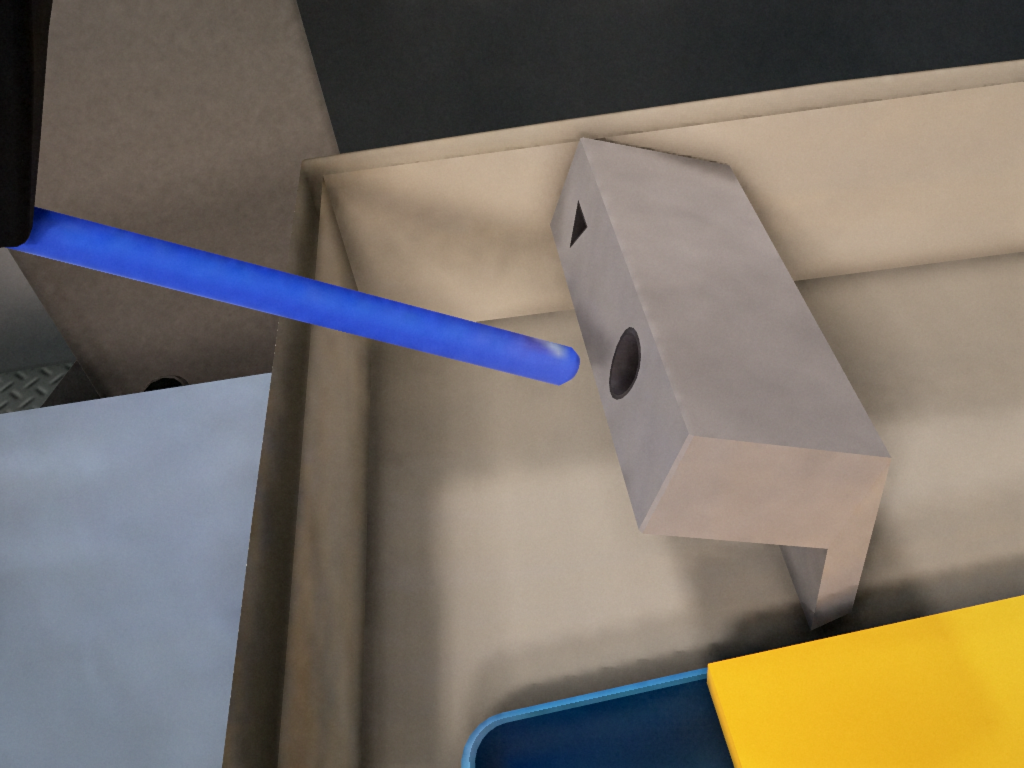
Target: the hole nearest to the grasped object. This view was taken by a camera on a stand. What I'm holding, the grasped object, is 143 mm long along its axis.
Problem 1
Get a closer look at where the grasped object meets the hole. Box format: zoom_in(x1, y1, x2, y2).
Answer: zoom_in(420, 240, 720, 540)
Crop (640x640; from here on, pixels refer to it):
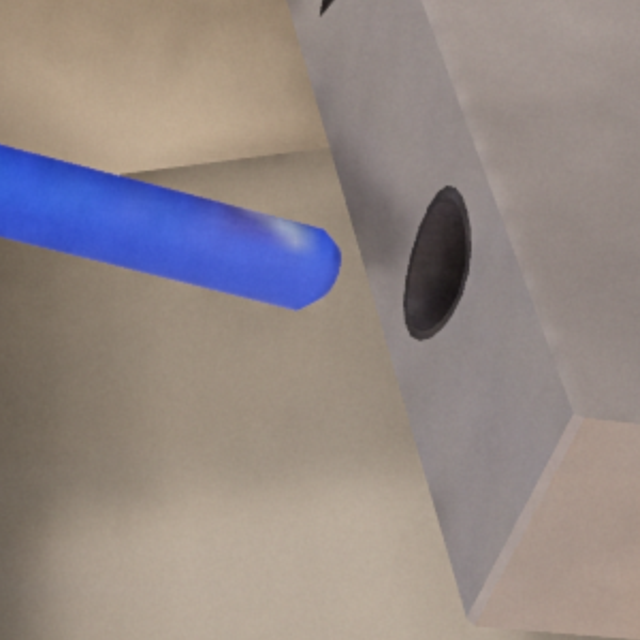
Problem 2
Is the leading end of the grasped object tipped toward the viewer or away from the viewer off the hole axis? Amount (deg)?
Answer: 1° away
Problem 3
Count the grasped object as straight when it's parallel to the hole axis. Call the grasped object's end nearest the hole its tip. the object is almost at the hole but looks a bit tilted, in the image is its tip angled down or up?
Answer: its tip is angled down.
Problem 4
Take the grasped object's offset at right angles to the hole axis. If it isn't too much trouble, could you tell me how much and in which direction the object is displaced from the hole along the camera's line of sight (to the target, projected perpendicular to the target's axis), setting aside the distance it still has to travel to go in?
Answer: 3.8 mm toward the camera
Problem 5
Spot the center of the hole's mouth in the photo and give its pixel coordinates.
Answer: (435, 269)
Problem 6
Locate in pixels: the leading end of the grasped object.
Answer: (332, 276)
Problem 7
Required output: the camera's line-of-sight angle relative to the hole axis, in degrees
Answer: 68
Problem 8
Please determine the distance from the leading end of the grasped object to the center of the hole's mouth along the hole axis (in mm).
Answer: 10.3
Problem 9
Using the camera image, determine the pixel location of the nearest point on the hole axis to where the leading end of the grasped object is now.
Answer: (319, 254)
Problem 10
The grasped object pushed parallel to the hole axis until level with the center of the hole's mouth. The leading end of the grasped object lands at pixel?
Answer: (450, 291)
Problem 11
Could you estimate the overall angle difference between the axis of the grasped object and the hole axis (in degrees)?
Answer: 7
